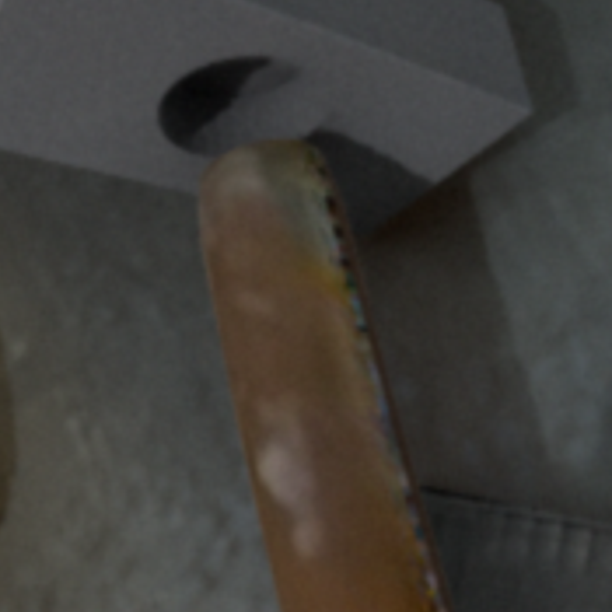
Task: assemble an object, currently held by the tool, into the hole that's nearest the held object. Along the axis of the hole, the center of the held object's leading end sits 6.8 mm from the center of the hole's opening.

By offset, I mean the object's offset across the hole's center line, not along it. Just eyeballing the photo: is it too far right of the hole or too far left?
It's too far right.

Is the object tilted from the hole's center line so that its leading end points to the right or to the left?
left

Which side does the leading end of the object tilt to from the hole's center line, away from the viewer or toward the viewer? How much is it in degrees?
2° toward

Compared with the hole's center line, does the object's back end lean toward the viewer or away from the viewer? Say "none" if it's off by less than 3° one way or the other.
none

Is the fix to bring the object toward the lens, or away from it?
Toward the lens, 9 mm.
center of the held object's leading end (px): (259, 167)
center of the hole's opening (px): (244, 111)
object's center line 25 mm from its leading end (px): (287, 282)
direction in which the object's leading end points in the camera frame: [-0.26, -0.90, 0.34]
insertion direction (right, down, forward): [-0.16, -0.91, 0.39]
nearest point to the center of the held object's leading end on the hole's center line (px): (247, 141)
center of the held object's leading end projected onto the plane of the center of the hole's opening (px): (256, 138)
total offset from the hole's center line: 10 mm
